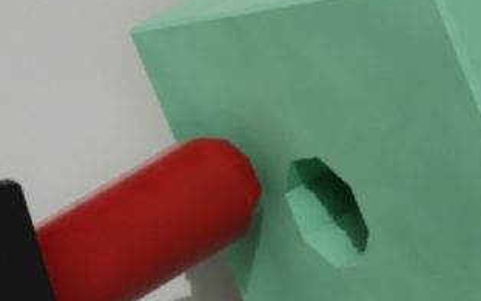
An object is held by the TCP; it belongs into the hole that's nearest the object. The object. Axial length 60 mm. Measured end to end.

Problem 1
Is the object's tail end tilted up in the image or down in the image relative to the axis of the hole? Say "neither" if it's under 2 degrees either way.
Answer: neither
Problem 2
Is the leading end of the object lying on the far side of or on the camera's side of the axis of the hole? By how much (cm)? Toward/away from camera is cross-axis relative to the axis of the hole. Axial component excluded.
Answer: 0.7 cm to the far side
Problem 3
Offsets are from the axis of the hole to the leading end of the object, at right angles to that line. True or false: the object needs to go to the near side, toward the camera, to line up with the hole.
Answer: True
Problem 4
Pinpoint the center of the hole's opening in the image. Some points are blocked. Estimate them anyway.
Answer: (326, 213)
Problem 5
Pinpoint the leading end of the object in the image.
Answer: (236, 174)
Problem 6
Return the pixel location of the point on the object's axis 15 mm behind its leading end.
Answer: (113, 246)
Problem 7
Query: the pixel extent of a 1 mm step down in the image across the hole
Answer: 10.9
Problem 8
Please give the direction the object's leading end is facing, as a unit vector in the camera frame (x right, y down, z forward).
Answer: [0.75, -0.47, 0.46]
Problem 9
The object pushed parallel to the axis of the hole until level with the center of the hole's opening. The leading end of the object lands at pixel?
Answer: (253, 164)
